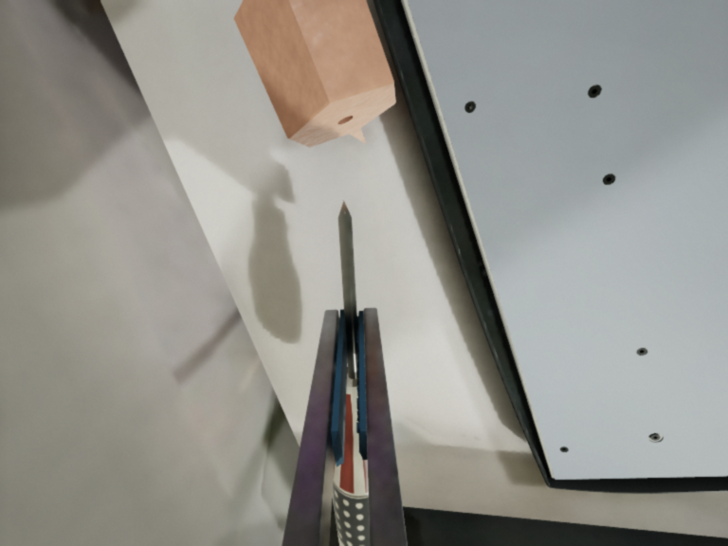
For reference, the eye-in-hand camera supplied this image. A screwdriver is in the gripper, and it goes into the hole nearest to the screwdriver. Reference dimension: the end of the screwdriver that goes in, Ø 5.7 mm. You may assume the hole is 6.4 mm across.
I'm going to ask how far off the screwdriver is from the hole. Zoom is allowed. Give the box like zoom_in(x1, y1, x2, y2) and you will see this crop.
zoom_in(220, 60, 450, 290)
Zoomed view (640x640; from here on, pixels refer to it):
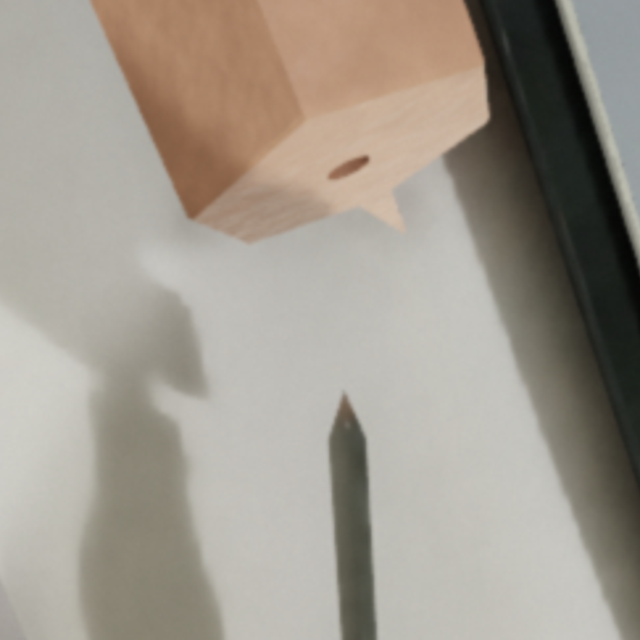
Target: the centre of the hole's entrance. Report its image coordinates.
[348, 168]
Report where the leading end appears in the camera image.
[344, 389]
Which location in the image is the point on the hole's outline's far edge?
[350, 174]
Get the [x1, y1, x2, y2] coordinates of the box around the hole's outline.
[327, 156, 369, 180]
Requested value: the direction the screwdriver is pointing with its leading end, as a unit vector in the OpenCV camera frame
[-0.04, -0.97, -0.23]
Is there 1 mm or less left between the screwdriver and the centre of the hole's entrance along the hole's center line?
no
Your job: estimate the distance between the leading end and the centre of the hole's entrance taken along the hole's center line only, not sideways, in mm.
27.3 mm
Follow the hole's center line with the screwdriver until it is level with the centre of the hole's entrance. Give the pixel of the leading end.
[262, 197]
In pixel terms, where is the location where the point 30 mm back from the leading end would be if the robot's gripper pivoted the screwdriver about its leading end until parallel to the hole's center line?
[423, 576]
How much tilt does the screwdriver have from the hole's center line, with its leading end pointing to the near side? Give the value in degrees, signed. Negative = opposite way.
-0.8
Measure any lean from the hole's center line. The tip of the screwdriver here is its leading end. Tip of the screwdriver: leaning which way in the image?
Right
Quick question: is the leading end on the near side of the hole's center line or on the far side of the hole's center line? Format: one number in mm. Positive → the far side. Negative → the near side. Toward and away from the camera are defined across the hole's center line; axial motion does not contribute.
-4.5
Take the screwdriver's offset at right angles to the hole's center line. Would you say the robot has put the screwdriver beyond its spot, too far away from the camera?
No
